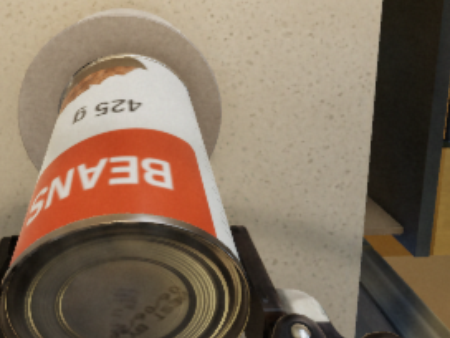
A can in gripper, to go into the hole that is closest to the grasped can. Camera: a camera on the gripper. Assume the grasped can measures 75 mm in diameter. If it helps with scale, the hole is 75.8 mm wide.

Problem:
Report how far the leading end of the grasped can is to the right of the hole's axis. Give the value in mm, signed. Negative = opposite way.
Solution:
3.8

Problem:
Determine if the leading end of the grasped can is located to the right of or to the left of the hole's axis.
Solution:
Right

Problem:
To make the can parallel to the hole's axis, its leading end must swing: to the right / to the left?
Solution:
Right

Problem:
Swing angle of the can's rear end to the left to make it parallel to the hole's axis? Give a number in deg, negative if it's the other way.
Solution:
2

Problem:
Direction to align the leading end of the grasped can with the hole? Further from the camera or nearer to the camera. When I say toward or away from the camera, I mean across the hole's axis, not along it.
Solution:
Further

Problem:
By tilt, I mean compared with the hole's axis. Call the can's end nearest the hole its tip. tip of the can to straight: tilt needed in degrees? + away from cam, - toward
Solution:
+13°

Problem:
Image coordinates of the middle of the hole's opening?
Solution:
[120, 116]

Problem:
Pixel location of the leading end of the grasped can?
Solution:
[127, 113]

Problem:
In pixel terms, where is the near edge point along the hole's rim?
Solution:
[126, 54]

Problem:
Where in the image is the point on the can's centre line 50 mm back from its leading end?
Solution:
[126, 173]

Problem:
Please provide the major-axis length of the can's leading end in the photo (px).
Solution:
131 px

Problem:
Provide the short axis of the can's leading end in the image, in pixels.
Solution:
113 px

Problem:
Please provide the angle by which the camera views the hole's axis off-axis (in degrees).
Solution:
19 deg

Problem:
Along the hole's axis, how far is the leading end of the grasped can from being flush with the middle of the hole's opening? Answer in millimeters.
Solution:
Unclear from this far: roughly 0 to 17 mm. A closer look would settle it.

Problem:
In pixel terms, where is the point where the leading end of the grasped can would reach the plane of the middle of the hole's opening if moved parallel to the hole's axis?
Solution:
[127, 106]

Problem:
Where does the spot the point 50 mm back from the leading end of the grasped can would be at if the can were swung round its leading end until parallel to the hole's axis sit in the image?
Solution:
[124, 150]
